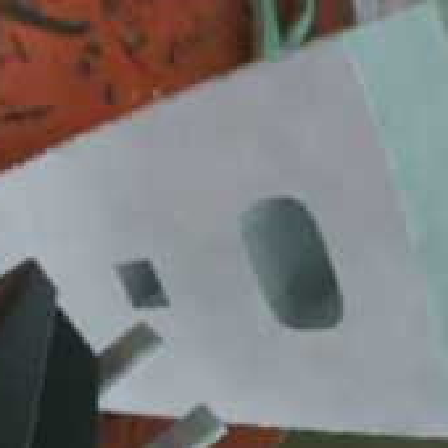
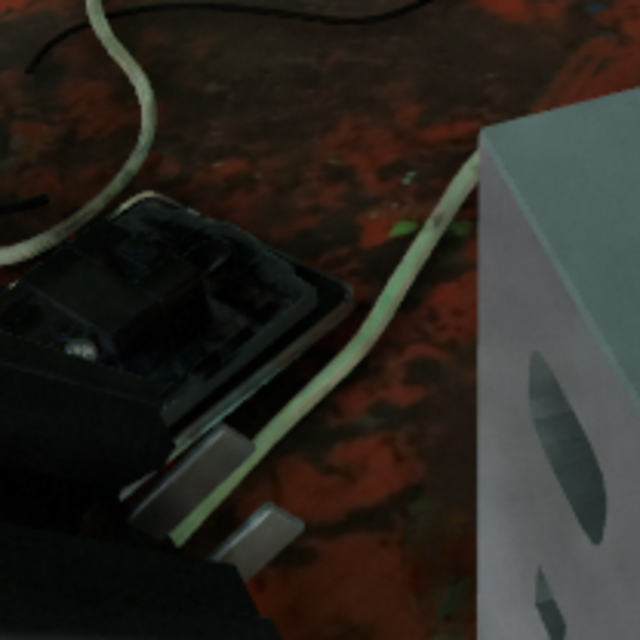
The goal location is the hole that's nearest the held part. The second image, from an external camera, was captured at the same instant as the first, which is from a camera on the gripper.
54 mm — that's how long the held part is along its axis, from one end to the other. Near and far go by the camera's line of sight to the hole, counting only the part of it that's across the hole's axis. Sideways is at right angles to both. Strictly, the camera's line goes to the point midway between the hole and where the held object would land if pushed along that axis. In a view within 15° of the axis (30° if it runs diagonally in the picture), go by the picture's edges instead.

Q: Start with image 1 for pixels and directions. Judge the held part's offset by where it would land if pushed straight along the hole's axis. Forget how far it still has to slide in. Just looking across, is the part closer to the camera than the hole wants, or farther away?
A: closer

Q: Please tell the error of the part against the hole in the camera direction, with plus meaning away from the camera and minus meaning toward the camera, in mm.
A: -6 mm

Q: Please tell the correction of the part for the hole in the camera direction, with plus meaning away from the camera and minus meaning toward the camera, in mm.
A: +6 mm

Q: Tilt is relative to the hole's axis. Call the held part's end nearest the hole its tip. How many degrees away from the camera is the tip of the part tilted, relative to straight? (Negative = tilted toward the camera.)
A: -32°

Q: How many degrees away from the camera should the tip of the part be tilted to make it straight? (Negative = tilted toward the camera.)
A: 32°
